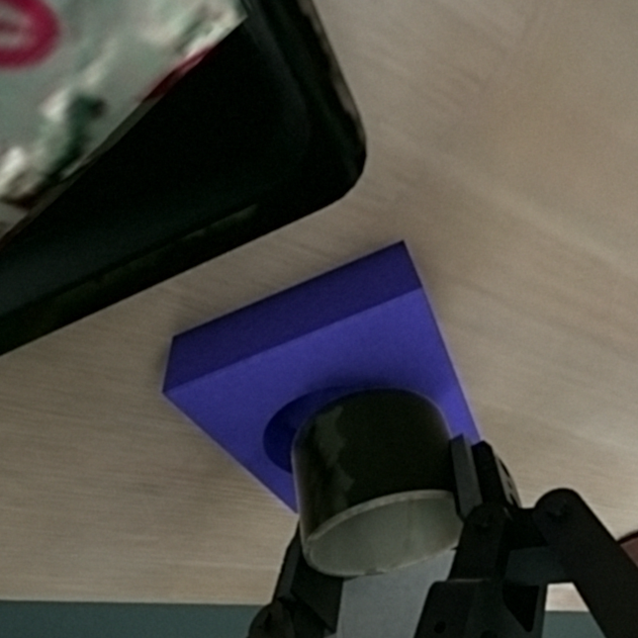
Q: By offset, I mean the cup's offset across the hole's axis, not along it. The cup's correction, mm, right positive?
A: -11 mm

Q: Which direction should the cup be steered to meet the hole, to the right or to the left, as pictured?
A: It should be steered to the left.

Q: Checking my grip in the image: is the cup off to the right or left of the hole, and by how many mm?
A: Right, 11 mm

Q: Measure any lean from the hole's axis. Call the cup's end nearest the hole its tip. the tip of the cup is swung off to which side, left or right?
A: left

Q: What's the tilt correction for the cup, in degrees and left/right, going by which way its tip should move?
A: 2° right

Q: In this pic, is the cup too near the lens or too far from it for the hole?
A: Too near

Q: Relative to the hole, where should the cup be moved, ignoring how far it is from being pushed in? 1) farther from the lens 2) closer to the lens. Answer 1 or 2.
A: 1

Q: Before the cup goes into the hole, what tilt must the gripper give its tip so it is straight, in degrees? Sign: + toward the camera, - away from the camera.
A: -3°

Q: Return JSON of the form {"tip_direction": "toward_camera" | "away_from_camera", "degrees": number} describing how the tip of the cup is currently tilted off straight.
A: {"tip_direction": "toward_camera", "degrees": 3}
